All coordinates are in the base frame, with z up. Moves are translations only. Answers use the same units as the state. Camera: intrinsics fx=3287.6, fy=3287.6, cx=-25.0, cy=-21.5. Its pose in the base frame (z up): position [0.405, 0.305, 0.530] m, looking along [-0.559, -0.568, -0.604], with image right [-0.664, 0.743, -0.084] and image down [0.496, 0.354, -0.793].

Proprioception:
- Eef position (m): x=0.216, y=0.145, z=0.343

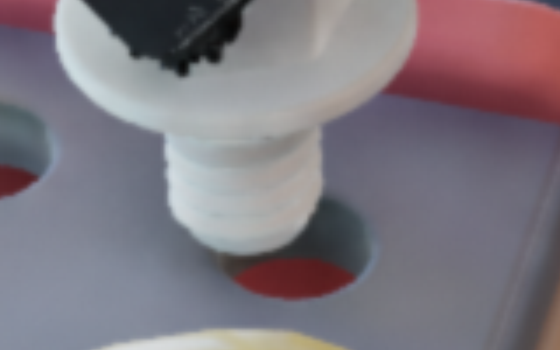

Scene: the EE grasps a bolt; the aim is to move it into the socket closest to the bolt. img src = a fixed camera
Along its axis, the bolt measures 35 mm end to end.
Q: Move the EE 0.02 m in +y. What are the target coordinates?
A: x=0.216, y=0.165, z=0.343
